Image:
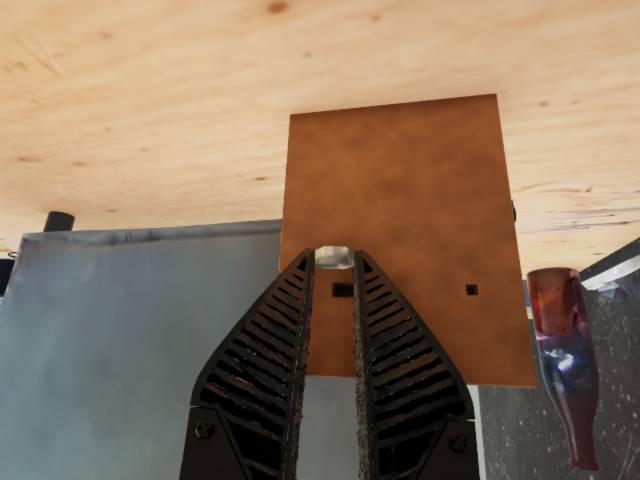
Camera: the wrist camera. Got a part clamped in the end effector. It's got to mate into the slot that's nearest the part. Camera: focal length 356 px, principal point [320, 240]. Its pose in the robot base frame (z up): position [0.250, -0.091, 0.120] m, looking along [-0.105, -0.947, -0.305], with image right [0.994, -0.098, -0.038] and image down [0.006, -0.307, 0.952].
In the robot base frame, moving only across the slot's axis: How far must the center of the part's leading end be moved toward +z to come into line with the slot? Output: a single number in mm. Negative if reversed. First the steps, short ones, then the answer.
Move to the right ≈ 0.1 mm, along [0.99, 0.10, -0.04]
Move toward the bottom of the picture ≈ 3.6 mm, along [0.04, 0.00, 1.00]
z: 0.1 × -0.04 + 3.6 × 1.0 = 3.6 mm
=> 3.6

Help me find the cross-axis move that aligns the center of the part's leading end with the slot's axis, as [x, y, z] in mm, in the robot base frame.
[0.2, 0.0, 3.6]

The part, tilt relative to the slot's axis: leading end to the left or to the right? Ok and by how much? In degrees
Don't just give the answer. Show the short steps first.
Leading end at [334, 261]
10 mm back along its center line: [334, 254]
If it were straight, that would be at [329, 254]
The difference has a component of 5.7 px to the right
At about 3.07 px/mm, that's 5.7 / 3.07 = 1.9 mm
Its rear end leans asin(1.9 / 10) = 11° that way, so its leading end points to the left
=> 11° left

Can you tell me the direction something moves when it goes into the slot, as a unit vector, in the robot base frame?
[0.10, -0.99, 0.00]

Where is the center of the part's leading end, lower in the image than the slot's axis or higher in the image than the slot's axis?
Higher

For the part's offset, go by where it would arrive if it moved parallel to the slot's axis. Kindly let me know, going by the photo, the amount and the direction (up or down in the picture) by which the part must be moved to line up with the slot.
Down, 3.6 mm

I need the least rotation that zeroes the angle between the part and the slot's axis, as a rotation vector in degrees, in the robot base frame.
[-2, 0, 11]

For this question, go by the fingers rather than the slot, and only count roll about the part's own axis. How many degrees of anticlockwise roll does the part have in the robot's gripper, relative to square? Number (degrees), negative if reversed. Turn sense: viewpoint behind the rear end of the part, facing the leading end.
1

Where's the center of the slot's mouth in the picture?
[347, 289]

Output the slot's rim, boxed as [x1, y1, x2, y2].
[331, 282, 363, 296]

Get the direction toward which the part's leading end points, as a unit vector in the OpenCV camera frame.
[0.02, 0.28, 0.96]

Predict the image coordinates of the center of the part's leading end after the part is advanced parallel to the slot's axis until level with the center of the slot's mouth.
[347, 281]

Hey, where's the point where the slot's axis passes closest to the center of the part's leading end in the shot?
[334, 271]

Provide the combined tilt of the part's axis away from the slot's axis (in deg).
11
